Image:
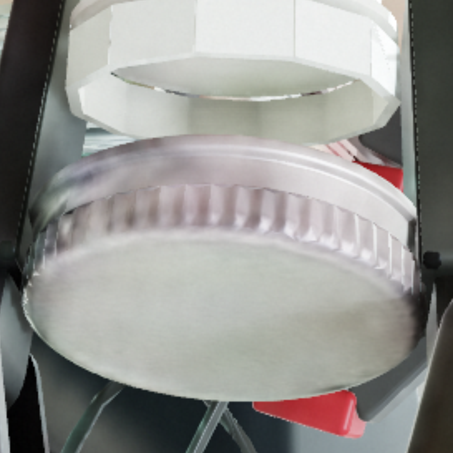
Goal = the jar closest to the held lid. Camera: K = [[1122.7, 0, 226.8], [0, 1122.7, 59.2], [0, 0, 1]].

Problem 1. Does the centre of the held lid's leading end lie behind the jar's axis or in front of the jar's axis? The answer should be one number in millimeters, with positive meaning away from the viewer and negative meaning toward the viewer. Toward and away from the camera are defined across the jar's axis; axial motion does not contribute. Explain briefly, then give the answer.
Leading end at (226, 243), jar at (231, 108)
Gap along the axis ≈ 15.5 mm
Pushed straight on, it lands at (230, 109)
Its miss has a component of 0.2 px away from the viewer
Scale that way ≈ 2.51 px/mm
Offset = 0.2 / 2.51 = 0.1 mm
So: 0.1

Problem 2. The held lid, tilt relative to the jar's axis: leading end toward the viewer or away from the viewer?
away

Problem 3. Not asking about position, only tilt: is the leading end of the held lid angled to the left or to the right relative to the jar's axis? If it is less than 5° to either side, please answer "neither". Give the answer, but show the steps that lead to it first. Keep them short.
Leading end at (226, 243)
10 mm back along its center line: (222, 327)
If it were straight, that would be at (223, 335)
The difference has a component of 2.1 px to the left
At about 9.37 px/mm, that's 2.1 / 9.37 = 0.2 mm
Its tail end leans asin(0.2 / 10) = 1° that way, so its leading end points to the right
So: neither
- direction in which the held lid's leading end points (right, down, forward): [0.05, -0.79, 0.61]
